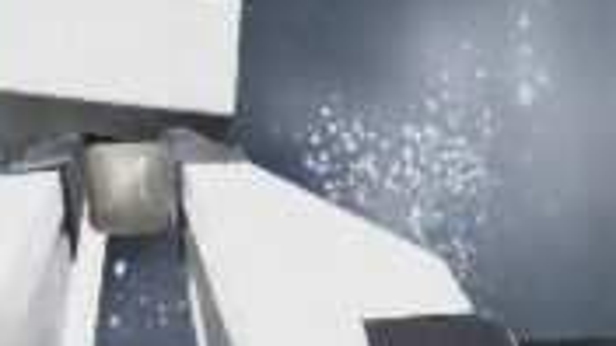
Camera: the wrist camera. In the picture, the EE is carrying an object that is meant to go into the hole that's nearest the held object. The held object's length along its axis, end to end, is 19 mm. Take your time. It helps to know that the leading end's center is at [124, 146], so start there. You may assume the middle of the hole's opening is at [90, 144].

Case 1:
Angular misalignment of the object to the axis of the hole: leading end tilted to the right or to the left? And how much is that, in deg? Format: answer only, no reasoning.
Left, 9°
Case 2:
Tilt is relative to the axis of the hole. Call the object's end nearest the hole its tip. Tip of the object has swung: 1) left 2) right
1
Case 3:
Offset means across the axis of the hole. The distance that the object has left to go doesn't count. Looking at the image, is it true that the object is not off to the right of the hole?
No
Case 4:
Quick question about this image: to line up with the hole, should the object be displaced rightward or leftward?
It should be displaced leftward.
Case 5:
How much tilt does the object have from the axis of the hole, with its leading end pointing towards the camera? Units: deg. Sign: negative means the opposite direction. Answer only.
0
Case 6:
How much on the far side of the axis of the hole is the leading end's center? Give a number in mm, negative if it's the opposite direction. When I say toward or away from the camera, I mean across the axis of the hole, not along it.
-10.6
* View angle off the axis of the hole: 68°
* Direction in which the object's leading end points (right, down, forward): [-0.05, -0.91, 0.40]
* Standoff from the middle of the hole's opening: 3.9 mm
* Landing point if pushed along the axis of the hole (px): [126, 130]
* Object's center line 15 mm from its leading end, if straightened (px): [116, 211]
